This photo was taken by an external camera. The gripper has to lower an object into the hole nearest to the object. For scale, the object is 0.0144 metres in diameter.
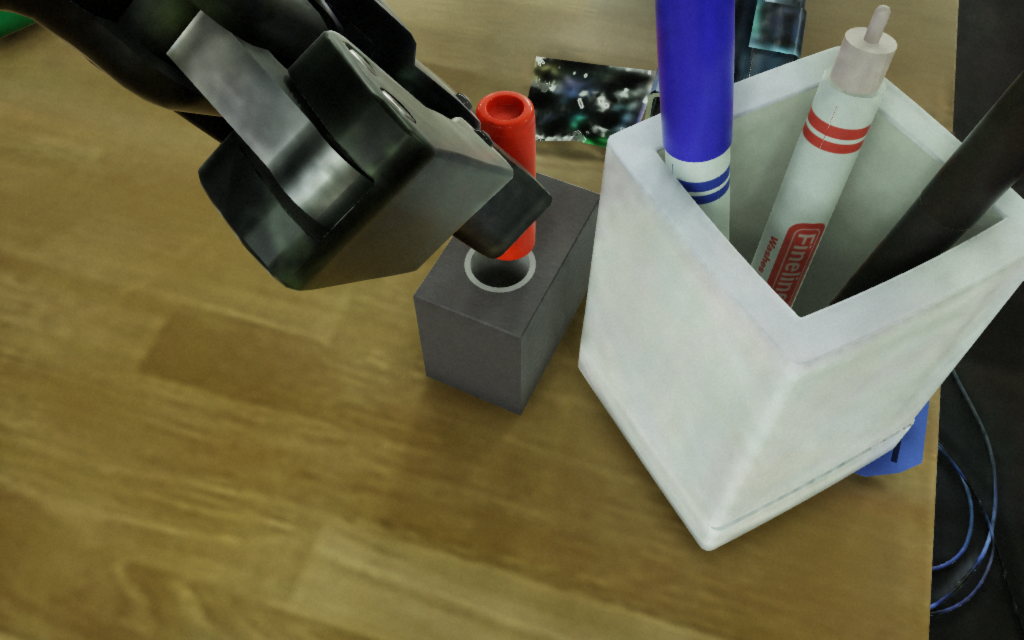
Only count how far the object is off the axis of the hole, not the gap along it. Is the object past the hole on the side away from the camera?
Yes
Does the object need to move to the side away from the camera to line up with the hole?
No
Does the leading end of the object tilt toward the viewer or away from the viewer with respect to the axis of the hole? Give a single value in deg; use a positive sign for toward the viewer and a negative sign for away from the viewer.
3
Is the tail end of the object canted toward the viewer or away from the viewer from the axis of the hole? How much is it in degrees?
away, 3°
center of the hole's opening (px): (500, 263)
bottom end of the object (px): (508, 241)
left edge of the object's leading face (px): (481, 241)
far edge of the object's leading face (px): (507, 221)
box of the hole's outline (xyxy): [470, 240, 529, 287]
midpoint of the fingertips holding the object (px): (490, 197)
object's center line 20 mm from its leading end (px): (507, 186)
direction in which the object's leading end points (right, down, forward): [0.01, 0.61, 0.79]
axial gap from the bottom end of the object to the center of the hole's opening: 6 mm
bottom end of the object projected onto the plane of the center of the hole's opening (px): (508, 255)
